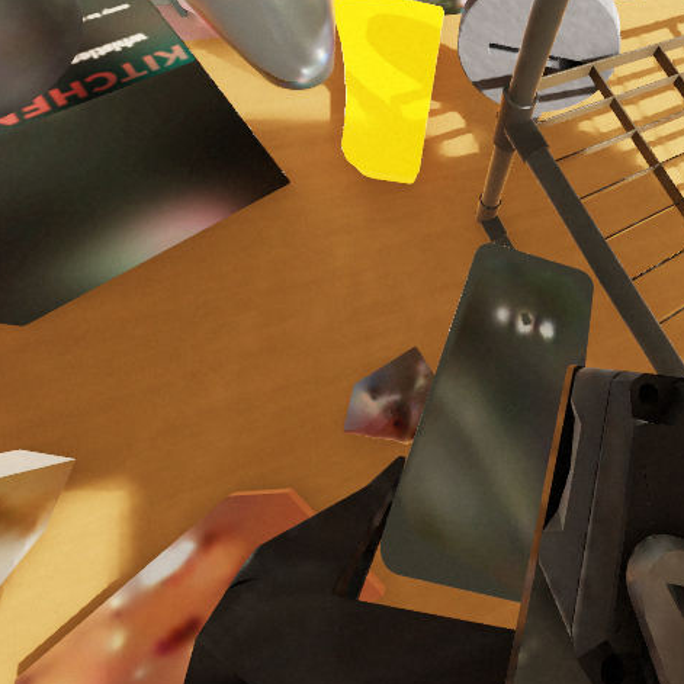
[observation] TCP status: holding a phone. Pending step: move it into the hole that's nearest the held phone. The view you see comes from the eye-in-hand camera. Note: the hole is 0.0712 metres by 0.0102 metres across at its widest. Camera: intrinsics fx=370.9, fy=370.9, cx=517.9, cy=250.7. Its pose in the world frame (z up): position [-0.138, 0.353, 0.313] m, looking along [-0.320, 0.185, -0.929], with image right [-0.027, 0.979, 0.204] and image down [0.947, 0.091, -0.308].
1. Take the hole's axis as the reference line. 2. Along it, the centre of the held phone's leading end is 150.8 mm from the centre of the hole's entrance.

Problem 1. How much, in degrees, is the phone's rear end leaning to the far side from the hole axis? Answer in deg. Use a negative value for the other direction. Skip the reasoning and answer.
-15

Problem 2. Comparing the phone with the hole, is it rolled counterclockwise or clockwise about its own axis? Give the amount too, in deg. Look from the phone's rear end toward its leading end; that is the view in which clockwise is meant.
0°

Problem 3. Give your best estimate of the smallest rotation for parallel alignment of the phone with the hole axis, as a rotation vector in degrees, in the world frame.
[0, 13, 13]

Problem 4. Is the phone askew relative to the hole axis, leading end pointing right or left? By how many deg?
9° right

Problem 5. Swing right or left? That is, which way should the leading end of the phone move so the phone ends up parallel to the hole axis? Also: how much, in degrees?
9° left

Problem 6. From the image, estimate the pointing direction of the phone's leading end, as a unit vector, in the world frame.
[-0.95, 0.23, -0.22]

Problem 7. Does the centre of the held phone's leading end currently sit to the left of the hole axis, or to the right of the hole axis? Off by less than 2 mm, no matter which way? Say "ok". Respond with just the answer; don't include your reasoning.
Right

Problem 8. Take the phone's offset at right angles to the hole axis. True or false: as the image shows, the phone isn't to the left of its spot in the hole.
True

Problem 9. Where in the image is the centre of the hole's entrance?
(537, 58)

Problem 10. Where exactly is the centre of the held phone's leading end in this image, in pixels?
(536, 259)

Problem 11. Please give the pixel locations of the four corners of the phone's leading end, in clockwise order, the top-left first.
(488, 239), (588, 271), (582, 278), (485, 248)

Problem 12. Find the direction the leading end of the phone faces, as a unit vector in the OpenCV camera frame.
[0.21, -0.81, 0.55]

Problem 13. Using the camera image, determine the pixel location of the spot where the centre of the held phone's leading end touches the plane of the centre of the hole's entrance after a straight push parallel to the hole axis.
(542, 58)

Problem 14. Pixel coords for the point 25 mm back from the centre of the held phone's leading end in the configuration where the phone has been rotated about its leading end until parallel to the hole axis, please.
(535, 301)
